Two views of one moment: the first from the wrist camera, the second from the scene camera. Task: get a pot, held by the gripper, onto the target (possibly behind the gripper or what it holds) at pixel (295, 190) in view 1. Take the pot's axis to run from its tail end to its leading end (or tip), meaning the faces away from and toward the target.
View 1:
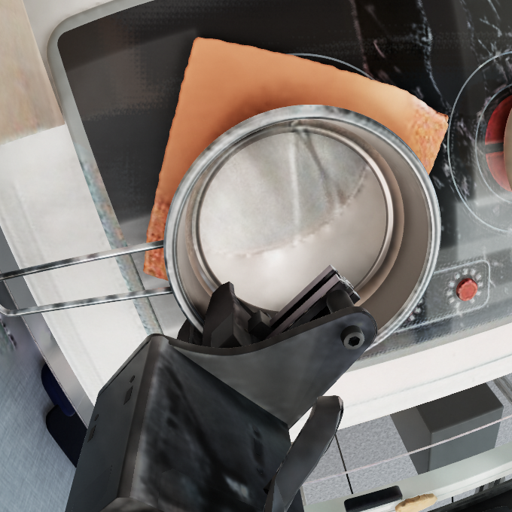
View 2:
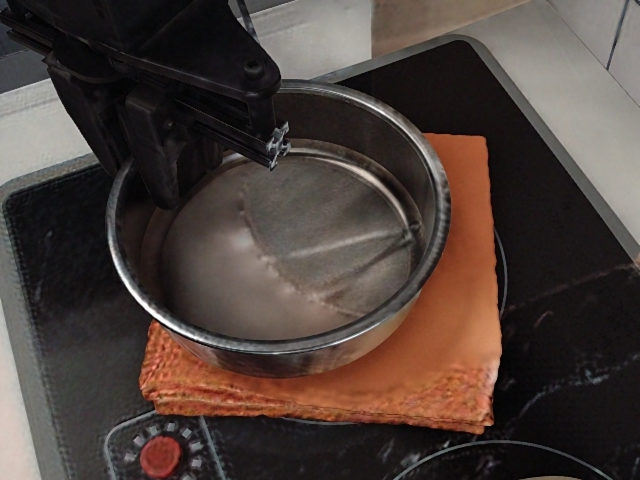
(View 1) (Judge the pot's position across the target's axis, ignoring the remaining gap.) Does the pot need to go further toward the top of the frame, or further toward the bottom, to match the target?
Further toward the top
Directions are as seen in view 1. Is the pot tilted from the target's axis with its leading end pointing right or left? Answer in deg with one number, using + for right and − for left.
0.2
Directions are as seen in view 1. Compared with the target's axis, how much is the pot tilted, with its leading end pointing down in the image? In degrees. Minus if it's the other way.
0.7
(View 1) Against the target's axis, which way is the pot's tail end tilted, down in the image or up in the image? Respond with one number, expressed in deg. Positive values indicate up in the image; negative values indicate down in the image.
0.7
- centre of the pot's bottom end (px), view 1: [296, 227]
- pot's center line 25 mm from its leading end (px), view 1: [309, 249]
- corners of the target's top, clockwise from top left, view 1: [194, 24], [451, 111], [367, 326], [138, 282]
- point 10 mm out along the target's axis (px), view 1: [300, 196]
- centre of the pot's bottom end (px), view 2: [284, 256]
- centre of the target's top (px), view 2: [331, 252]
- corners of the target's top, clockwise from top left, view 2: [198, 120], [498, 133], [502, 423], [130, 395]
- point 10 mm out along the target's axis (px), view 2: [329, 234]
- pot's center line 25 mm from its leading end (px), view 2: [278, 208]
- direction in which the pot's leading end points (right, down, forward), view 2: [0.04, 0.58, 0.81]
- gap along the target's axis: 2 mm
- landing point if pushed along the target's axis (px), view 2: [285, 261]
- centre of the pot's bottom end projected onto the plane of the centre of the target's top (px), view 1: [295, 225]
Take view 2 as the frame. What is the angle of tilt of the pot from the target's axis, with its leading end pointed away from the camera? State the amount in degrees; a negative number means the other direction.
-0.3
